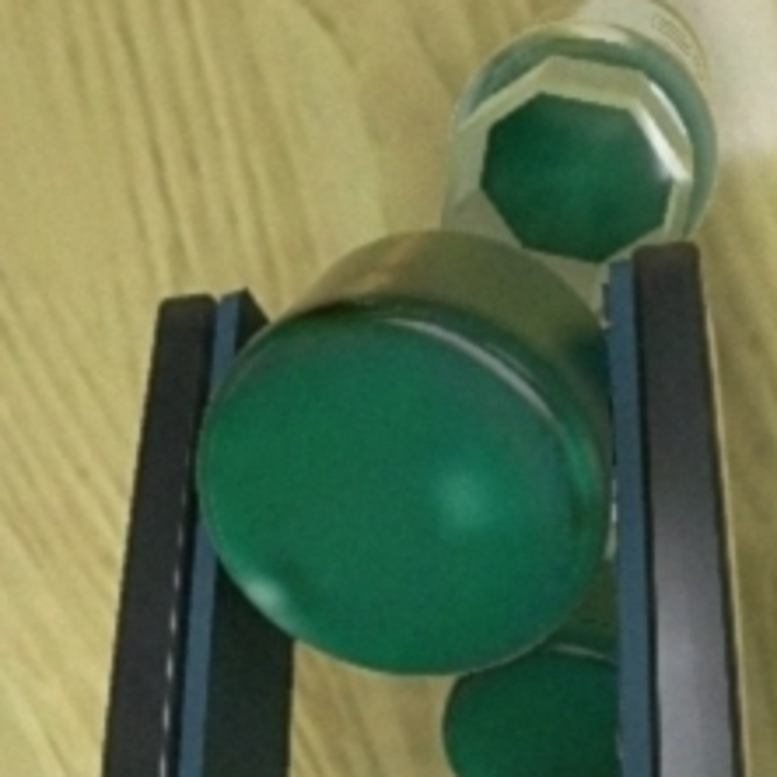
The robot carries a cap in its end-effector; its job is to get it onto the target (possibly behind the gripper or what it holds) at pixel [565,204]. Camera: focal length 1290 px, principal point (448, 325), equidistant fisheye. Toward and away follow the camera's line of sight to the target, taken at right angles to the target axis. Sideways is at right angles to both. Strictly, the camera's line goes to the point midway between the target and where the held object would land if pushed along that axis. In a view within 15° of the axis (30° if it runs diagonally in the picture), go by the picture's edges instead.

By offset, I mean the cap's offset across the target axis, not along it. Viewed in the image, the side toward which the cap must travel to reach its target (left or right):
Right
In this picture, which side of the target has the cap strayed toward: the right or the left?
It has strayed toward the left.
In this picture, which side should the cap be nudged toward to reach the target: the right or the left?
It should be nudged toward the right.
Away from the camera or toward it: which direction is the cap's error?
Away from the camera.
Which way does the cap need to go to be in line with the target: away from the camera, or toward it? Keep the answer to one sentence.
It needs to go toward the camera.
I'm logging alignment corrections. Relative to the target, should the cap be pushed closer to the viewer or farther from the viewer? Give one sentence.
It should be pushed closer to the viewer.
